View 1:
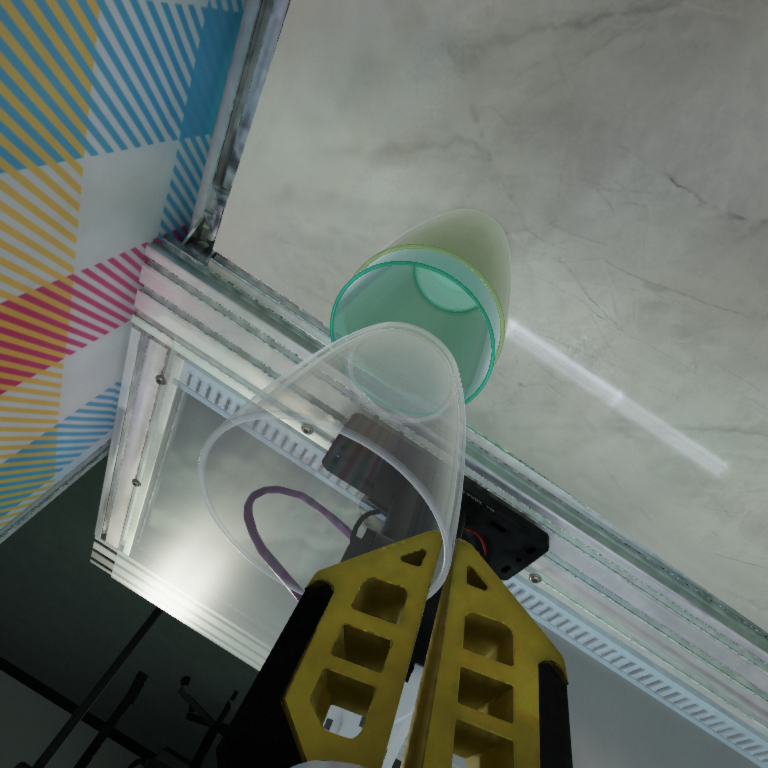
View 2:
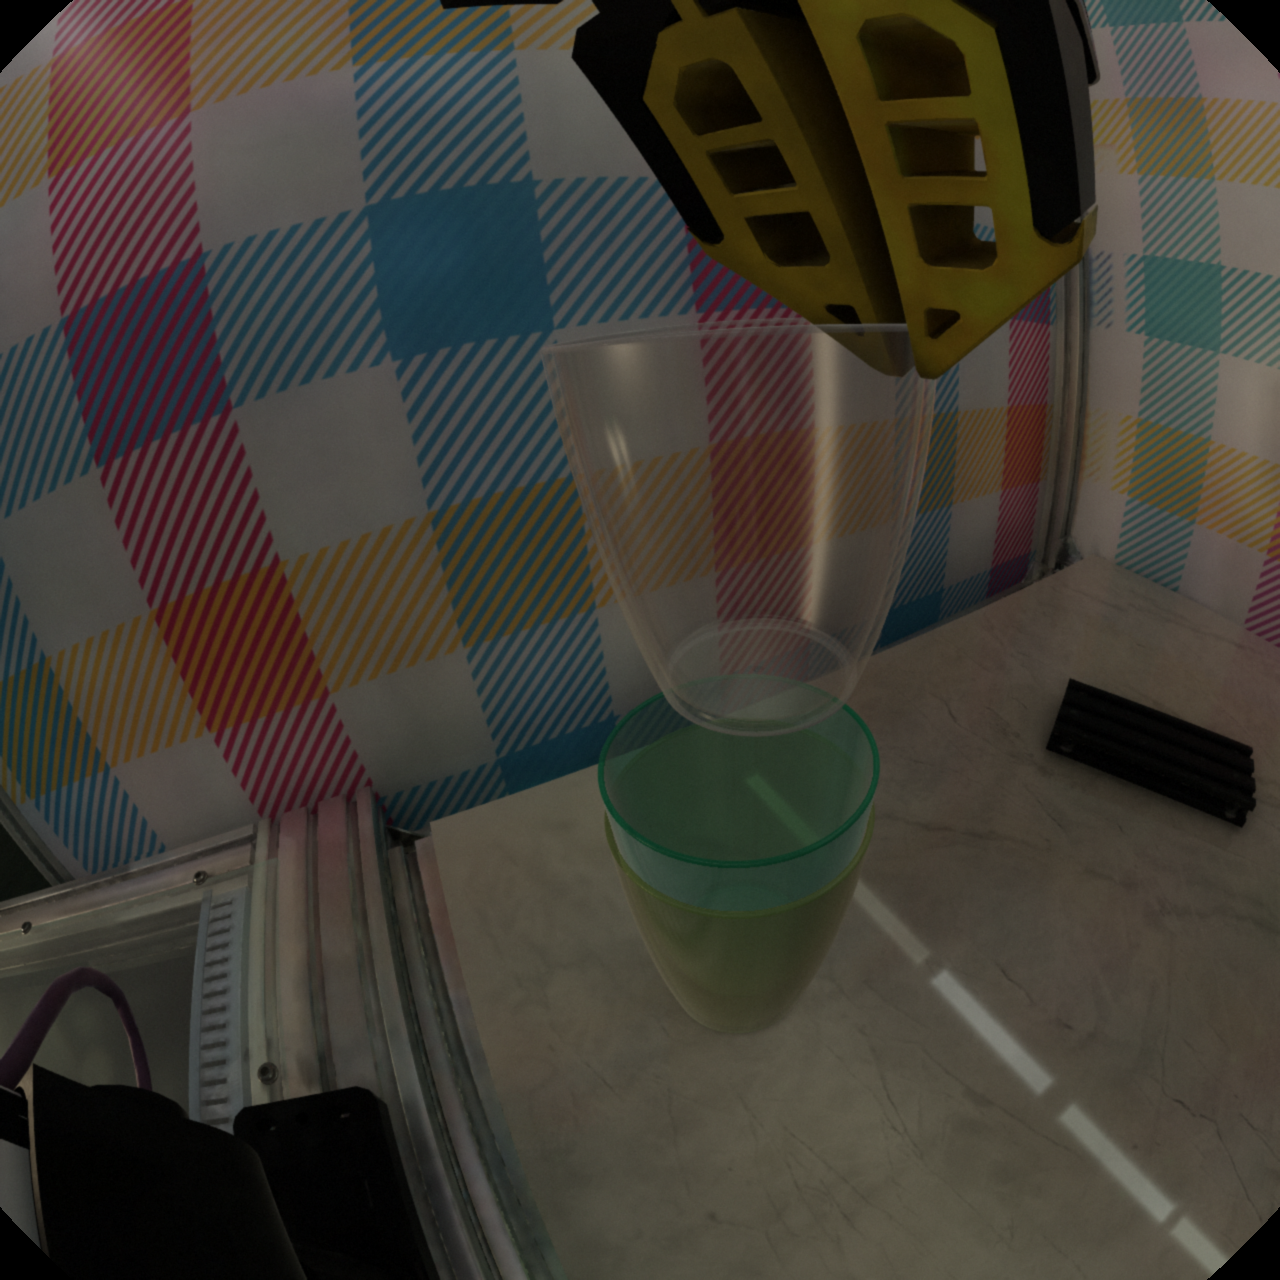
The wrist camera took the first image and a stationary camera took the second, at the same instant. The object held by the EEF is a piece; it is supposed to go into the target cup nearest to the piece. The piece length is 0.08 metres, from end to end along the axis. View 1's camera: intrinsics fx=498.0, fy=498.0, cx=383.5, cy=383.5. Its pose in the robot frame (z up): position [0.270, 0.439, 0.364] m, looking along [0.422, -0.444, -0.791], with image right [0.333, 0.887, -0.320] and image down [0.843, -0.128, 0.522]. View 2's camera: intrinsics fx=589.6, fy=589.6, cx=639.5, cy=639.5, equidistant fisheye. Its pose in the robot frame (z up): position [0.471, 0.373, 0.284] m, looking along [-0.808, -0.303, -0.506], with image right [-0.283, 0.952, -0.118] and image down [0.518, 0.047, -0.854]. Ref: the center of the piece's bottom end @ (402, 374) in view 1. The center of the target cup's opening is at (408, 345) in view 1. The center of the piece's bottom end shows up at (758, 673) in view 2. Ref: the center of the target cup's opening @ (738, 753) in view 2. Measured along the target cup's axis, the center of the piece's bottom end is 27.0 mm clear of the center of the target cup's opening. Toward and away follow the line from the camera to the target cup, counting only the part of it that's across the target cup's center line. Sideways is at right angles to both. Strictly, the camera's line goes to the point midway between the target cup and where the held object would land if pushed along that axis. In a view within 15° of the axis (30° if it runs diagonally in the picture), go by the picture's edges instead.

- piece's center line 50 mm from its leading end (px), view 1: (356, 454)
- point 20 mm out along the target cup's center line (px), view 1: (394, 367)
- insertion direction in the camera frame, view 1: [0.32, -0.52, 0.79]
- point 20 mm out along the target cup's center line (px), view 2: (736, 694)
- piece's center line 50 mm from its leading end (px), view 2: (750, 471)
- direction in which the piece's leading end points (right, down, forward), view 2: [0.13, 0.85, 0.51]
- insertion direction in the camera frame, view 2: [0.12, 0.85, 0.51]
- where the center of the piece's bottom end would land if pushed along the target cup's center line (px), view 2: (758, 756)
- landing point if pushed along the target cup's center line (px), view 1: (419, 343)

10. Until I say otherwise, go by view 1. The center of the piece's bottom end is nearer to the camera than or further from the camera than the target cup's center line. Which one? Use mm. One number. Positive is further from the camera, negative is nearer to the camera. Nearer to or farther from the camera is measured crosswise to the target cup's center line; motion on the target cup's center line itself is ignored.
-4
